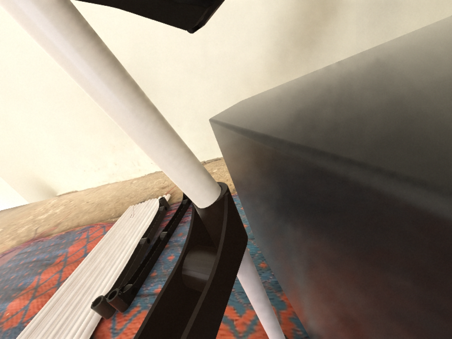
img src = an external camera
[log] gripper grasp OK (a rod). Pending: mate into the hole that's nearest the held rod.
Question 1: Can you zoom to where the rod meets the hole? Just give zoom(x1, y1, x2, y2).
zoom(130, 60, 320, 250)
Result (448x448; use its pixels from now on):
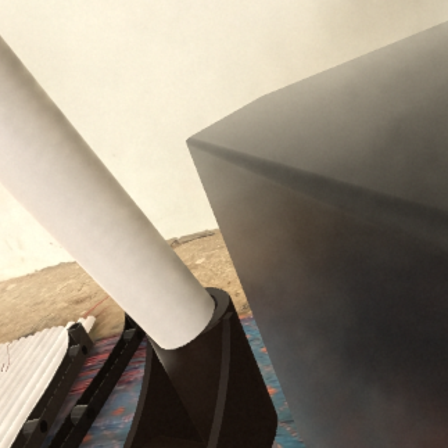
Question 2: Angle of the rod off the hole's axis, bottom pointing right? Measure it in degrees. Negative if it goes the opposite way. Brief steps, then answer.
Bottom at (185, 320)
30 mm back along its center line: (74, 196)
If it were straight, that would be at (114, 173)
The difference has a component of 45.1 px left
At about 6.51 px/mm, that's 45.1 / 6.51 = 6.9 mm
Its rear end leans asin(6.9 / 30) = 13° that way, so its bottom points right
=> +13
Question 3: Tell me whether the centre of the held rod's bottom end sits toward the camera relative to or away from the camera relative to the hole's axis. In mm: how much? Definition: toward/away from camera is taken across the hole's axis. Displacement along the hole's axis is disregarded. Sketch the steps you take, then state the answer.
Bottom at (185, 320), hole at (188, 312)
Gap along the axis ≈ 2.9 mm
Pushed straight in, it lands at (190, 332)
Its miss has a component of 18.7 px toward the camera
Scale that way ≈ 2.52 px/mm
Offset = 18.7 / 2.52 = 7.4 mm
=> Toward, 7.4 mm
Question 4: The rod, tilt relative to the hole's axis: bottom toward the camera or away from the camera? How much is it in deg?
Away, 2 degrees
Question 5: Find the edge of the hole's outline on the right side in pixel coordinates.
(216, 298)
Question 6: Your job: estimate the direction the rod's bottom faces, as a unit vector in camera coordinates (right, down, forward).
[0.52, 0.72, 0.46]
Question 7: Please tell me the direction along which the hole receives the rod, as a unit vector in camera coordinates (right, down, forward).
[0.33, 0.85, 0.41]
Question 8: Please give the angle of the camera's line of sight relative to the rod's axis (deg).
59 degrees
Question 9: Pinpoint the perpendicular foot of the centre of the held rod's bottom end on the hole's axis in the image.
(182, 301)
